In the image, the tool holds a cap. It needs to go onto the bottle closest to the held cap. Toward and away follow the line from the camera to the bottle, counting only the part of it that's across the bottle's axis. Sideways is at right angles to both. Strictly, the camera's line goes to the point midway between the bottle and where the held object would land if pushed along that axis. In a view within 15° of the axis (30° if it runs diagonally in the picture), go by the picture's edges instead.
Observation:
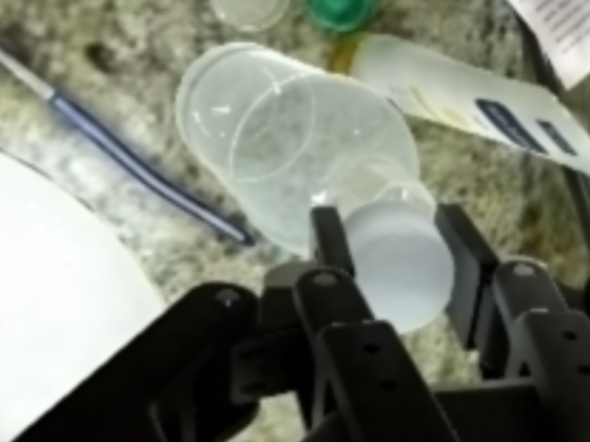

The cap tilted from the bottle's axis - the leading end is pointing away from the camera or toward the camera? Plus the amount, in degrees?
away, 12°
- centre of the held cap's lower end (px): (385, 251)
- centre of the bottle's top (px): (399, 220)
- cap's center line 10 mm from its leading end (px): (392, 269)
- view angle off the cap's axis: 29°
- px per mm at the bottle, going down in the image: 3.8
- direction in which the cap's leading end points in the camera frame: [0.04, -0.37, 0.93]
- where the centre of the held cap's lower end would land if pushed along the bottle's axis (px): (377, 244)
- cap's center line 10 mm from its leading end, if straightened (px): (403, 267)
